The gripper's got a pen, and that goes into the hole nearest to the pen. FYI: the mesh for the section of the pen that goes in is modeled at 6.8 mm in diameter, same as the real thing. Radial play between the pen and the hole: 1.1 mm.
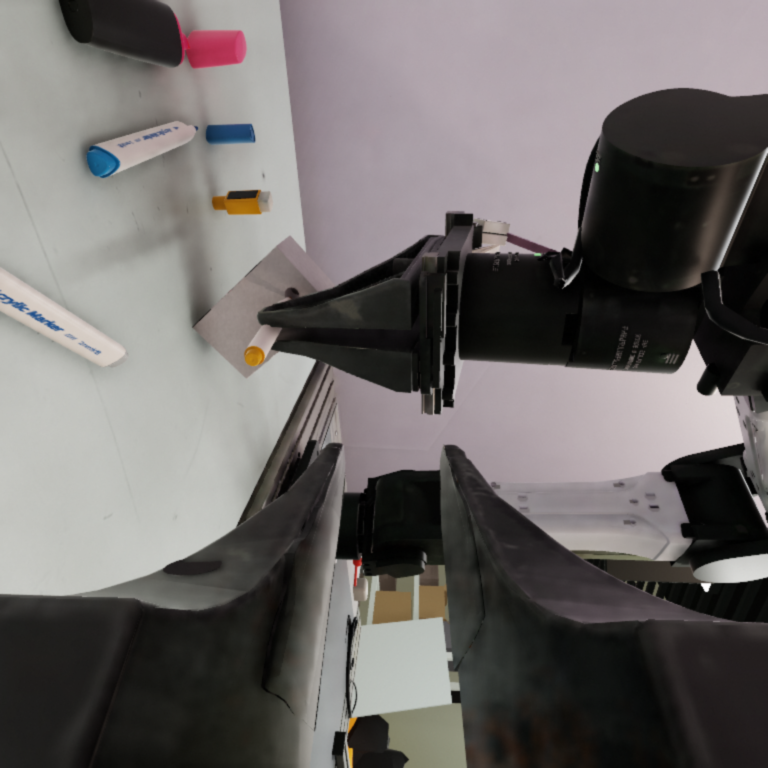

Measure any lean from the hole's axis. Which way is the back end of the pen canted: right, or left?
It's canted right.
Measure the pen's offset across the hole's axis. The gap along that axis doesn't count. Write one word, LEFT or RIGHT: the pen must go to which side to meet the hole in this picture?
RIGHT
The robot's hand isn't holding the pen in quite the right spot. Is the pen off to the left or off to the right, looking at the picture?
It's off to the left.
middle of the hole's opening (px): [291, 294]
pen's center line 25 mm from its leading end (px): [281, 312]
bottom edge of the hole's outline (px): [292, 302]
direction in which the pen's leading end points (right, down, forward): [0.02, -0.46, 0.89]
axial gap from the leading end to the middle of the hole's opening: 0.6 mm
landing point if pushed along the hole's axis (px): [290, 297]
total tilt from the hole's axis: 3°
